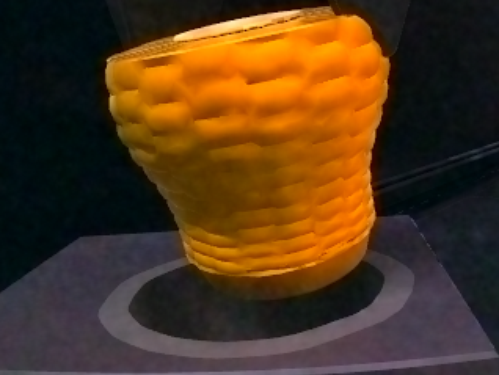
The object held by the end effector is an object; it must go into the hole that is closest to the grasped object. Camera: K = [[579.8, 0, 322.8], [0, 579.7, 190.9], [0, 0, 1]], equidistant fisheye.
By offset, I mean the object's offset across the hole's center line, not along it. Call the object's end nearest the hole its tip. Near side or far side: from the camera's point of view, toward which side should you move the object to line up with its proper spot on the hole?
Near side
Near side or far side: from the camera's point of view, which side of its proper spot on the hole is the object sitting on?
Far side
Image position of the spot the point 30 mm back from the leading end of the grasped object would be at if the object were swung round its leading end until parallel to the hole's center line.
(269, 59)
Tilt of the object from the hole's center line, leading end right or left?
right
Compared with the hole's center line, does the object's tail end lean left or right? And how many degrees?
left, 7°
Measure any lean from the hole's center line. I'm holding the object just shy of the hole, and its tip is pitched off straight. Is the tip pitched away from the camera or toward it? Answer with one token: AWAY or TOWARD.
AWAY
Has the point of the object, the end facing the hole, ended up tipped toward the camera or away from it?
Away from it
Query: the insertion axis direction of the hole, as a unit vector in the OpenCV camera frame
[0.07, 0.98, 0.19]
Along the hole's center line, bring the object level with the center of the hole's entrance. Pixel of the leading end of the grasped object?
(287, 273)
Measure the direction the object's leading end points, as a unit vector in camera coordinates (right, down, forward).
[0.16, 0.92, 0.36]
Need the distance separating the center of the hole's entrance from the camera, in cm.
8.6 cm
